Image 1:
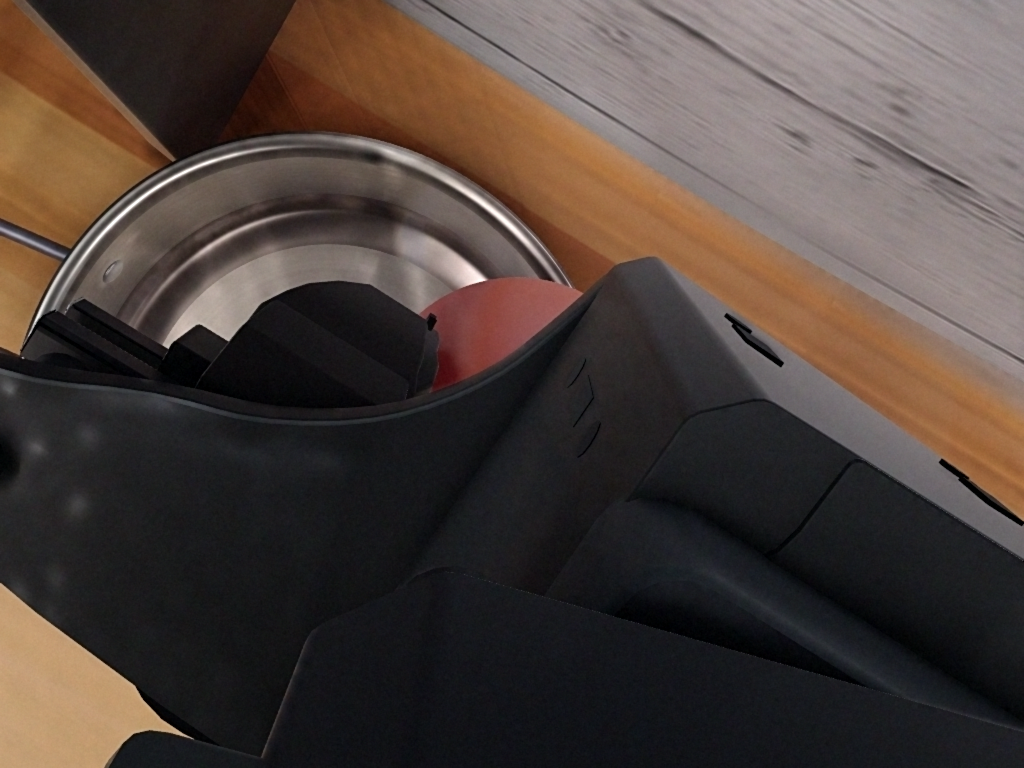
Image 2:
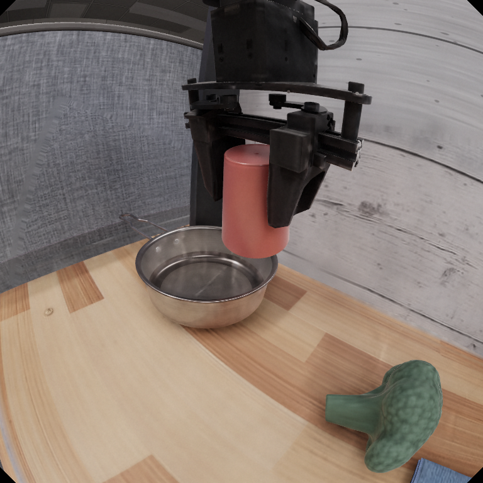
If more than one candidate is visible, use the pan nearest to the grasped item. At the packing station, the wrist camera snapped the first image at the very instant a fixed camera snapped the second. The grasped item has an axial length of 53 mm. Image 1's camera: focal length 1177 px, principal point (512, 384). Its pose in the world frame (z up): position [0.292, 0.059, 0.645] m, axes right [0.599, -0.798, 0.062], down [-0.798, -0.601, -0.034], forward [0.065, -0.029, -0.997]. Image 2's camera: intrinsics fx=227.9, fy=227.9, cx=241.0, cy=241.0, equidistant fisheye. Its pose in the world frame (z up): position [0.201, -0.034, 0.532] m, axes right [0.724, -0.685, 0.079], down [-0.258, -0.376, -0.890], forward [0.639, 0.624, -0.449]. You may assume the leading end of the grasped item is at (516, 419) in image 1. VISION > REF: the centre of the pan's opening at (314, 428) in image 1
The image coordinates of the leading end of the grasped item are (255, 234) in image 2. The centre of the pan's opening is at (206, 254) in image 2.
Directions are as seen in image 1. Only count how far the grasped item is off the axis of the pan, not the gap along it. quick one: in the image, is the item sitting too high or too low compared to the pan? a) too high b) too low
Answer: a
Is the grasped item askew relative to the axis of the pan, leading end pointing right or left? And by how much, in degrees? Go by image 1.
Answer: Right, 3 degrees
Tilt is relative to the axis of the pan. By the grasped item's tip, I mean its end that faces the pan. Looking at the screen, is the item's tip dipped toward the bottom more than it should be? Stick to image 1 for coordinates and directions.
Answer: No
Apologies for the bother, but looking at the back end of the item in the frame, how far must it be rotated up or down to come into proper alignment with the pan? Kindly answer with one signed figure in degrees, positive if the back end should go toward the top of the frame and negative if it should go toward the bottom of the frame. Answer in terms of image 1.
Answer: +15°
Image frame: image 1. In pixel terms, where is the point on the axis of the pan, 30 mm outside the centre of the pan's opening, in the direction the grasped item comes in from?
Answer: (291, 428)
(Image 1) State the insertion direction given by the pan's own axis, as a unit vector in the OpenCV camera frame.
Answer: [-0.06, 0.03, 1.00]
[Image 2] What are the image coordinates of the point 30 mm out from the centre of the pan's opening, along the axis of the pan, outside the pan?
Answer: (207, 213)
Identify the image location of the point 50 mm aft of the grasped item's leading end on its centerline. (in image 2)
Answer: (256, 158)
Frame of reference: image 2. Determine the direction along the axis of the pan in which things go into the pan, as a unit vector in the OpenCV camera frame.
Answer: [-0.08, 0.89, 0.45]
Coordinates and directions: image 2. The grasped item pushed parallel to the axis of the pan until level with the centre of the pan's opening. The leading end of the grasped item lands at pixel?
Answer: (252, 261)
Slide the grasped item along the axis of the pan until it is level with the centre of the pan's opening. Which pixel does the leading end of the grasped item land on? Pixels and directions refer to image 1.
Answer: (508, 420)
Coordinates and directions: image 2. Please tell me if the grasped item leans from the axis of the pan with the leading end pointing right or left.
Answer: Right
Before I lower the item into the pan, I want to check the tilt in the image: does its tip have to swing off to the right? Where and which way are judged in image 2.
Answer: No
